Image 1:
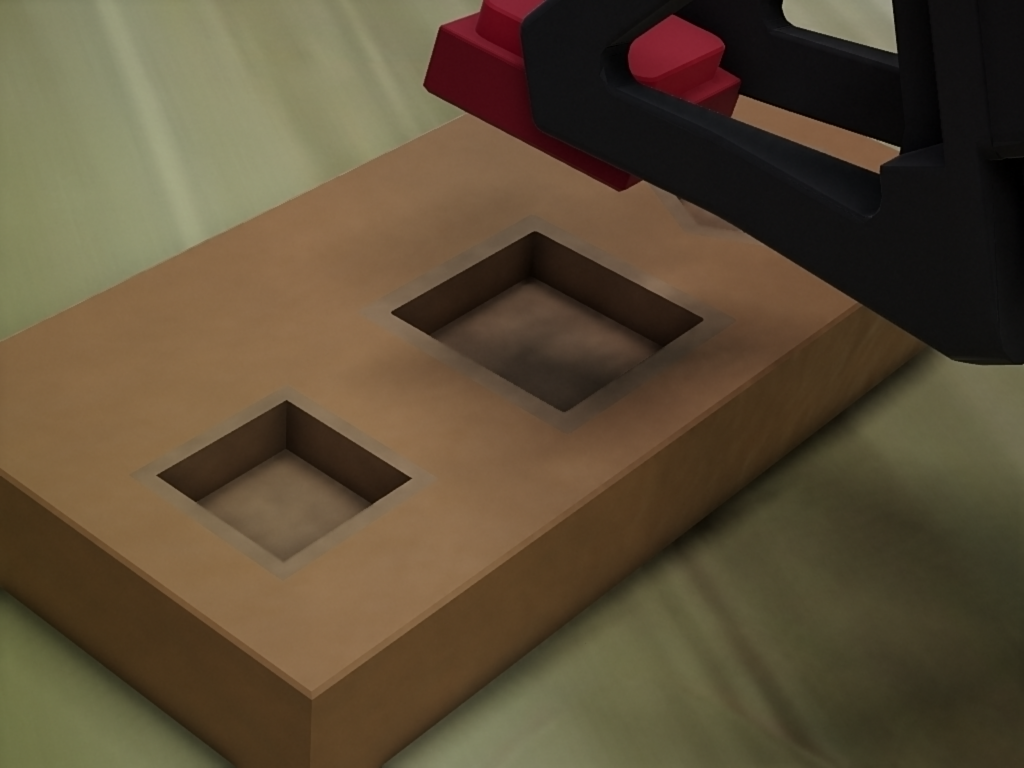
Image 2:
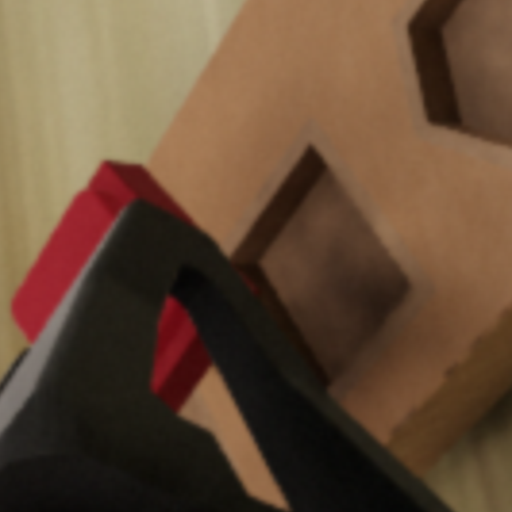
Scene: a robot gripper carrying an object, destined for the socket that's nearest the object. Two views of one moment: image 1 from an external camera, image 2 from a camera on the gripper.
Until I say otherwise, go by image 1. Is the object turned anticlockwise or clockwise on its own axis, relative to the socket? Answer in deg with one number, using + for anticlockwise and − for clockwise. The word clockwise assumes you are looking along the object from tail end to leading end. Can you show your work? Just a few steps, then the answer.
Across its leading end, its midline runs from (480, 66) to (675, 166)
Matched to the socket, that would run from (490, 63) to (666, 170)
So it's rolled about 9° anticlockwise
=> 9

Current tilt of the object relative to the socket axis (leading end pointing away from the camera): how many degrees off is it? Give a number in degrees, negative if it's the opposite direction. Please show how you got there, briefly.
Leading end at (576, 115)
10 mm back along its center line: (598, 49)
If it were straight, that would be at (583, 49)
The difference has a component of 3.4 px further from the camera
At about 3.42 px/mm, that's 3.4 / 3.42 = 1.0 mm
Its tail end leans asin(1.0 / 10) = 6° that way, so its leading end points nearer to the camera
=> -6

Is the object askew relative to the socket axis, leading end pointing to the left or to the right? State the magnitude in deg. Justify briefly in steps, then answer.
Leading end at (576, 115)
10 mm back along its center line: (598, 49)
If it were straight, that would be at (583, 49)
The difference has a component of 14.4 px to the right
At about 7.49 px/mm, that's 14.4 / 7.49 = 1.9 mm
Its tail end leans asin(1.9 / 10) = 11° that way, so its leading end points to the left
=> left, 11°

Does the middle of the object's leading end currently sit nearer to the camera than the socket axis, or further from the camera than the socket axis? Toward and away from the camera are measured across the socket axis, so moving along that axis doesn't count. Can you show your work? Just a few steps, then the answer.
Image 1: leading end at (576, 115), socket at (548, 316)
Image 2: leading end at (149, 302), socket at (310, 274)
Let g be the gap along the axis, d the offset away from image 1's camera, and s the offset to the right in image 1
s ≈ 0.8 mm
In image 1 it looks 27.5 mm out along the axis: 0.83 g + 0.56 d = 27.5
In image 2 it looks 3.0 mm across the axis (down is positive): -0.96 d + 0.27 s = 3.0
Solving: g = 35.1 mm, d = -2.9 mm
=> nearer
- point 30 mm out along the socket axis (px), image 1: (567, 138)
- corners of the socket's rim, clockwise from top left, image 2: (311, 141), (413, 286), (310, 409), (225, 264)
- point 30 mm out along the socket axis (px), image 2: (175, 281)
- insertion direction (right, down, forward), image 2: [0.82, 0.06, 0.57]
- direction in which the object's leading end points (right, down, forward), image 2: [0.68, 0.13, 0.72]
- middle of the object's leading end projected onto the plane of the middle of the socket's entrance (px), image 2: (311, 291)
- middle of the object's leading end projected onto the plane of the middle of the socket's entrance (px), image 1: (552, 327)
